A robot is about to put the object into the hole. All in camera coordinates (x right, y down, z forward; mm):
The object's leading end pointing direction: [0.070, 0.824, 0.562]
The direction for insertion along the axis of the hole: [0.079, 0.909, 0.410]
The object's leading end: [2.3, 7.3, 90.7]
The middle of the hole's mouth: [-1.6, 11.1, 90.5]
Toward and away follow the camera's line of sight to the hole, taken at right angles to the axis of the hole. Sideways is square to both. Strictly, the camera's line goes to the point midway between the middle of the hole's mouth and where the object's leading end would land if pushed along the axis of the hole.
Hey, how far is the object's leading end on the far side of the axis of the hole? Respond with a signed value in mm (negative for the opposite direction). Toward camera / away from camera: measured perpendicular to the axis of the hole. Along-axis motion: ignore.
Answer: +1.6

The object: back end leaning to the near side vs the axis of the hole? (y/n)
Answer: Yes

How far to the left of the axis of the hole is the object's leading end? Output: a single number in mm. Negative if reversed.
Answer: -4.2
